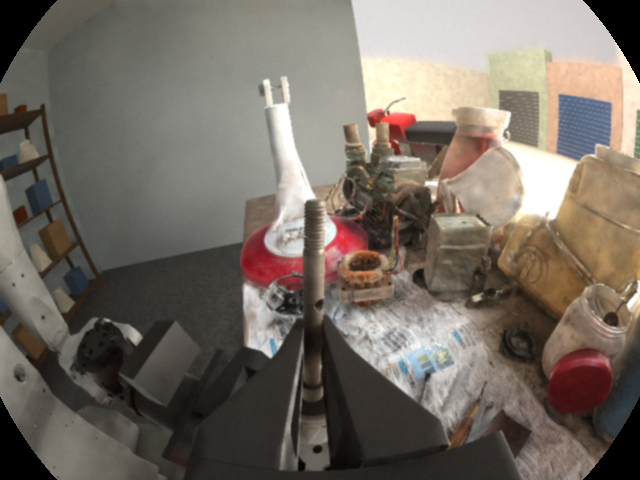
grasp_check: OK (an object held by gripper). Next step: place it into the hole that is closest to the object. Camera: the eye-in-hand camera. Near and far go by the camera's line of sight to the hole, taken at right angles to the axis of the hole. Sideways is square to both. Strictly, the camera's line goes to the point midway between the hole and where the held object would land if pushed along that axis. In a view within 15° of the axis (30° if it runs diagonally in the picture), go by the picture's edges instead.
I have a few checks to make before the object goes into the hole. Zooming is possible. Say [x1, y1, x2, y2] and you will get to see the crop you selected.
[290, 380, 390, 480]
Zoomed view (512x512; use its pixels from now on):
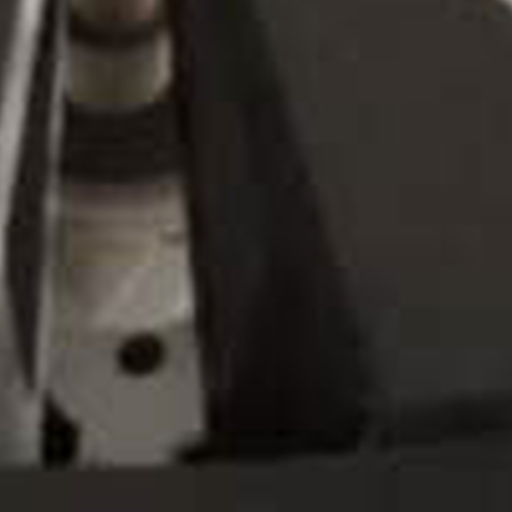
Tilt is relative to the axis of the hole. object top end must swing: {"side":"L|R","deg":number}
{"side":"L","deg":13}
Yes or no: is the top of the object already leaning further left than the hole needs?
no
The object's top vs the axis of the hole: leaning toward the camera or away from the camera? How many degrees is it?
away, 5 degrees
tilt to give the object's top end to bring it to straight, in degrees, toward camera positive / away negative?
+5°
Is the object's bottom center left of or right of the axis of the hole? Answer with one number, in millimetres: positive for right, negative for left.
-0.2
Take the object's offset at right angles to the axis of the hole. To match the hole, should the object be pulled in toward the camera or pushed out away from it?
Pulled in
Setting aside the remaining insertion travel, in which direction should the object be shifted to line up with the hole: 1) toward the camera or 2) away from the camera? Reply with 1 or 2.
1
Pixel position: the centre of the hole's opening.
(138, 351)
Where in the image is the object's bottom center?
(110, 313)
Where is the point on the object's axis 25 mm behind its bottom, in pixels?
(111, 238)
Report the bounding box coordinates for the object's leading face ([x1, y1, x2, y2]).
[83, 291, 137, 335]
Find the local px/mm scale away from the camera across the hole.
6.0
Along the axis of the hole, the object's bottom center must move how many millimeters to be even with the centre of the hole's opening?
Unclear from nearly end-on: about 1 to 23 mm. A side view would help.
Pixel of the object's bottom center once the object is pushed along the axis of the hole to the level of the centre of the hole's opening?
(120, 328)
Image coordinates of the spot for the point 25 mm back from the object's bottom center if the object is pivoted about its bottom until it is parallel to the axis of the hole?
(80, 268)
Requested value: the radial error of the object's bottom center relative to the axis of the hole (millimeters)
4.8 mm
